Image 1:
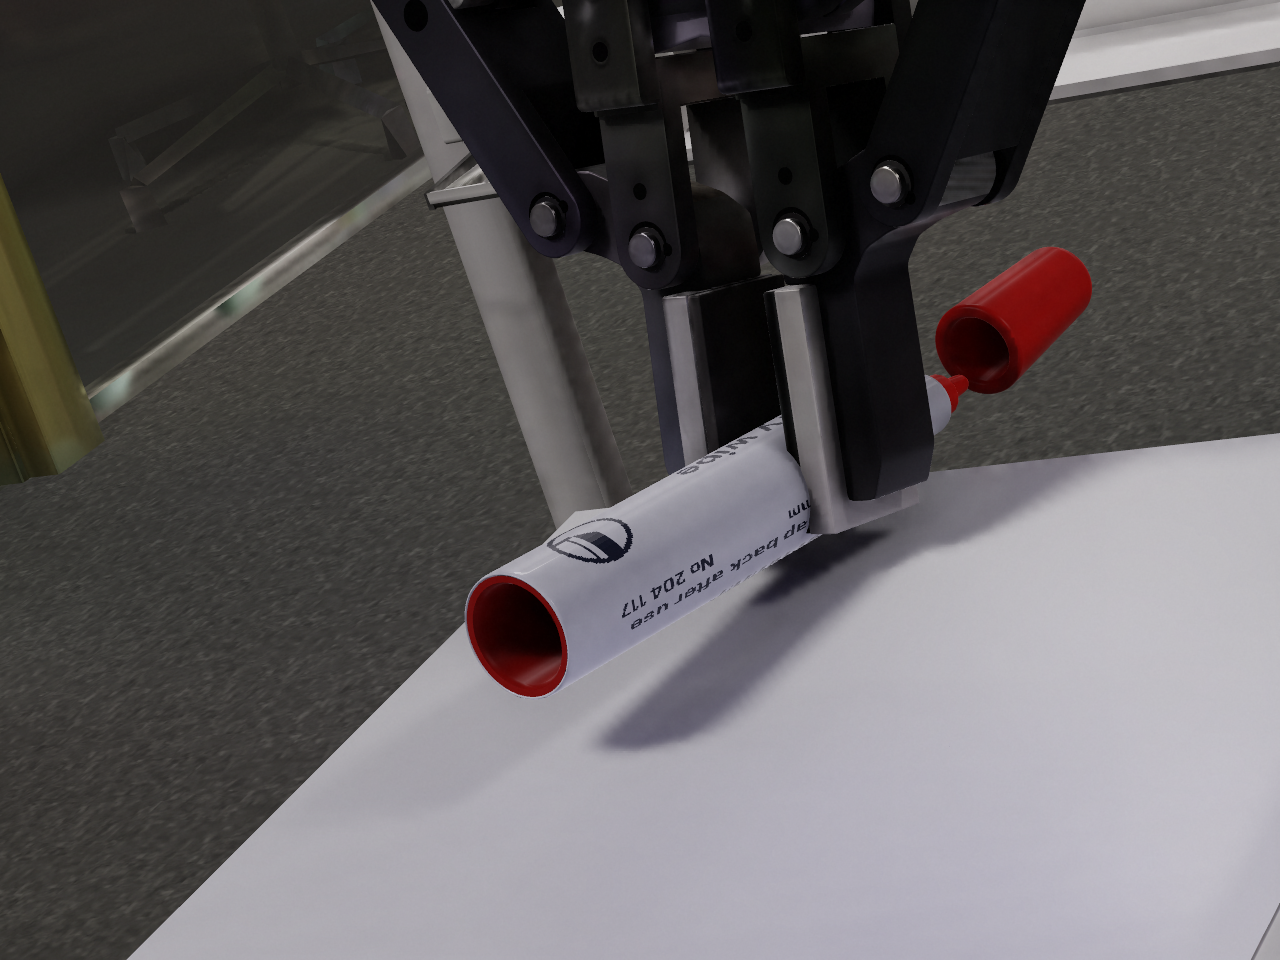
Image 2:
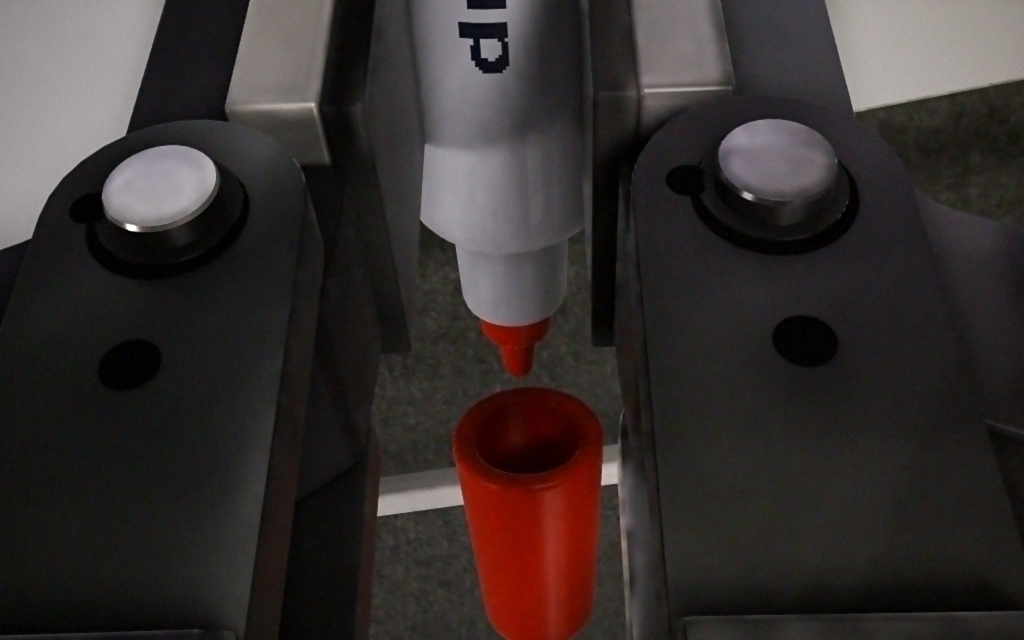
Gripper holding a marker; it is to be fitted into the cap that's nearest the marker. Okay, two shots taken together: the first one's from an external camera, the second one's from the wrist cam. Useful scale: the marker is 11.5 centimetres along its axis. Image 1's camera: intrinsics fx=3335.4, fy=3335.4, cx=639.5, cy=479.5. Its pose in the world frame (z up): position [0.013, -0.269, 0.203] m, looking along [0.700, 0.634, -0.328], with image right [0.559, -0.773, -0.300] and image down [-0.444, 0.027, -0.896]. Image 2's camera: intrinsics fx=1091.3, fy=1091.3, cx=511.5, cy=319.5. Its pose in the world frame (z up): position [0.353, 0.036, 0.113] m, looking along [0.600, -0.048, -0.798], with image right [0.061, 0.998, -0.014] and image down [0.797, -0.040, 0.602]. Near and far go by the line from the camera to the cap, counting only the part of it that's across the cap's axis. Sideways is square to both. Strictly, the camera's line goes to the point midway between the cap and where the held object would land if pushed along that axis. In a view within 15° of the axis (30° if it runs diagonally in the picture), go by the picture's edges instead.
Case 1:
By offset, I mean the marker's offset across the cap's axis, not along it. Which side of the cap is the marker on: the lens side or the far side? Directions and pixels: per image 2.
the far side
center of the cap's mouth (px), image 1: (976, 351)
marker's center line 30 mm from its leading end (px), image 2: (506, 140)
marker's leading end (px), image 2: (519, 378)
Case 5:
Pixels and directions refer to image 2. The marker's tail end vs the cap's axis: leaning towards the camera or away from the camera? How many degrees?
towards, 7°
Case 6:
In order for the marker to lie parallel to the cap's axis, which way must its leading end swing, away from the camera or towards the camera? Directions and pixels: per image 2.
towards
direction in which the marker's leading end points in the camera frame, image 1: [0.61, -0.33, 0.72]
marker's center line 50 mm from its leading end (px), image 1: (789, 480)
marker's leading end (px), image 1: (967, 379)
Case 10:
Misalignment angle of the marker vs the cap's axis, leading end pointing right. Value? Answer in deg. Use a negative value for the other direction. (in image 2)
-1
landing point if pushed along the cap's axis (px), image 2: (522, 415)
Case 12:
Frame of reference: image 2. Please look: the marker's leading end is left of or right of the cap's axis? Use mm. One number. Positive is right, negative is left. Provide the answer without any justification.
0
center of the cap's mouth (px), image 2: (527, 432)
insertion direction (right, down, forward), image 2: [0.06, 0.80, 0.60]
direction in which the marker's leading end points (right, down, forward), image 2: [0.04, 0.72, 0.70]
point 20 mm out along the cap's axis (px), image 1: (914, 404)
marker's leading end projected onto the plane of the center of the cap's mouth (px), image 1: (983, 365)
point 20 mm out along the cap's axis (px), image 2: (516, 276)
